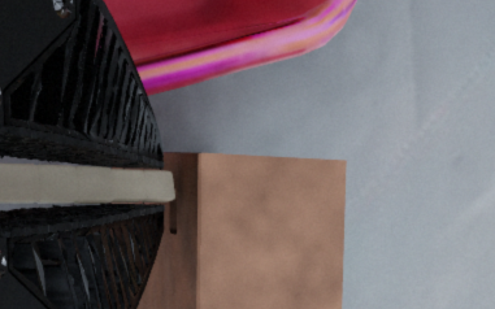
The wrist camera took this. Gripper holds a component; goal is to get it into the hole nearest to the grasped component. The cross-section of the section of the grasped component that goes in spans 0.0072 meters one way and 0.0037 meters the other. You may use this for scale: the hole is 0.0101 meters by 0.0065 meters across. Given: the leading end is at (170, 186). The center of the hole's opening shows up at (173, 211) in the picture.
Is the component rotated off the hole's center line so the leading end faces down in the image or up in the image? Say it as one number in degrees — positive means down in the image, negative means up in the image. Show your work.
Leading end at (170, 186)
30 mm back along its center line: (31, 183)
If it were straight, that would be at (17, 181)
The difference has a component of 2.2 px down in the image
At about 5.12 px/mm, that's 2.2 / 5.12 = 0.4 mm
Its back end leans asin(0.4 / 30) = 1° that way, so its leading end points up in the image
Answer: -1
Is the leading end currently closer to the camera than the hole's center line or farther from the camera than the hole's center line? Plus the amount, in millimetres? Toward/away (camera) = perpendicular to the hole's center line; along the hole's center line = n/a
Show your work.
Leading end at (170, 186), hole at (173, 211)
Gap along the axis ≈ 1.3 mm
Pushed straight in, it lands at (176, 187)
Its miss has a component of 3.2 px closer to the camera
Scale that way ≈ 1.17 px/mm
Offset = 3.2 / 1.17 = 2.7 mm
Answer: 2.7 mm closer
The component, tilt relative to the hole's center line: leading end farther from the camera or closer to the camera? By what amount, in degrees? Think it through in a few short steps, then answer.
If it were straight, the component would be seen about 76° from end-on
It's seen about 58° from end-on
Its back end leans 76 - 58 = 18° closer to the camera, so its leading end points farther from the camera
Answer: 18 degrees farther
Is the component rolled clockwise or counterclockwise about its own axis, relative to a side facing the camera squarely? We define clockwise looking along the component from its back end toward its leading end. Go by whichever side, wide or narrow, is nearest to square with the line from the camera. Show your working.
Across its leading end, its midline runs from (168, 172) to (172, 201)
Square to the camera, that would run from (170, 171) to (170, 201)
So it's rolled about 12° counterclockwise
Answer: Counterclockwise
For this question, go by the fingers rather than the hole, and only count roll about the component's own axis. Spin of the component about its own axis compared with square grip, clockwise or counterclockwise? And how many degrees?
12 degrees counterclockwise
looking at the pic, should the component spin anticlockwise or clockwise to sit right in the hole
clockwise
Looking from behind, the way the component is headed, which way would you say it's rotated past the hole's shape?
Counterclockwise.
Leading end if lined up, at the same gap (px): (167, 211)
